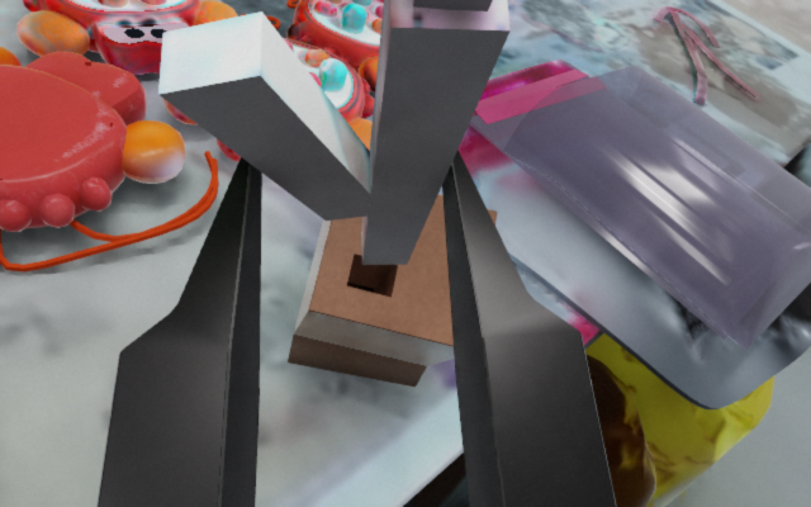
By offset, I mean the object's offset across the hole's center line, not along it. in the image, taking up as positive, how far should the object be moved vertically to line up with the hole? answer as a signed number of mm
+1.2 mm
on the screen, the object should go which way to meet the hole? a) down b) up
b
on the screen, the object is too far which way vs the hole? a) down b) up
a
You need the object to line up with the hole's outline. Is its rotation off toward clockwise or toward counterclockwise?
It's off toward counterclockwise.
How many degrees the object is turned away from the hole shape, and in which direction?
14° counterclockwise
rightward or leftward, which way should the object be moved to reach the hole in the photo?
rightward
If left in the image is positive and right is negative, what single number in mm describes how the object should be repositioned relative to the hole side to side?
-4.1 mm
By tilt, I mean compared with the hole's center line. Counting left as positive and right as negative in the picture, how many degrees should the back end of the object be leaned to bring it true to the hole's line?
-9°
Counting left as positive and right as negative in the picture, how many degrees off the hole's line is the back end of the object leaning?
9°
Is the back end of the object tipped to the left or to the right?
left
